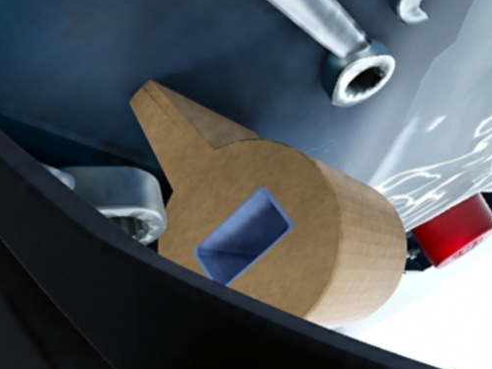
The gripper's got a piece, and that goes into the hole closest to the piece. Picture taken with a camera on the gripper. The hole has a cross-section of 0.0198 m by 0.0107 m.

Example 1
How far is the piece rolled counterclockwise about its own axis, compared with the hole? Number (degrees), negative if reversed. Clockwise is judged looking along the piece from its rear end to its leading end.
-14
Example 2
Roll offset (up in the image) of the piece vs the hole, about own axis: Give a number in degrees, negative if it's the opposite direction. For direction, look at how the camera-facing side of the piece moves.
-14
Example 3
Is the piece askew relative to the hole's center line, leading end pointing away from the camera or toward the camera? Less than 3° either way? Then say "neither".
Toward
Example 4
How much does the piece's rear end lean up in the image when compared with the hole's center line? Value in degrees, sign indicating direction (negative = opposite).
4
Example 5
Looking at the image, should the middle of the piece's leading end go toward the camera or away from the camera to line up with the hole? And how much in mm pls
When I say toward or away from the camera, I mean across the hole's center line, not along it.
Toward, 4.6 mm
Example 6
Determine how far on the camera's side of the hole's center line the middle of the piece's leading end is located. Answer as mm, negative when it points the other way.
-4.6
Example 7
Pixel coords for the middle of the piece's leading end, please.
[148, 223]
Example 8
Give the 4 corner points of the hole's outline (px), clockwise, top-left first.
[194, 250], [261, 188], [290, 227], [219, 289]
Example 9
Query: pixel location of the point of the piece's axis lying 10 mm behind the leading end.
[104, 209]
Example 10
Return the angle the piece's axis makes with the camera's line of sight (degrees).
48°
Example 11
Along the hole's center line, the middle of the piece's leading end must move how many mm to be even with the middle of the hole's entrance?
24.1 mm
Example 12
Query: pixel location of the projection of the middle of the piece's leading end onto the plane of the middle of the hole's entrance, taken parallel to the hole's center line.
[221, 236]
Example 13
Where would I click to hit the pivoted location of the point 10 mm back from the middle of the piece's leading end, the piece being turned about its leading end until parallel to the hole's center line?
[109, 215]
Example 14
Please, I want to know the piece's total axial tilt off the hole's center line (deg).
9°
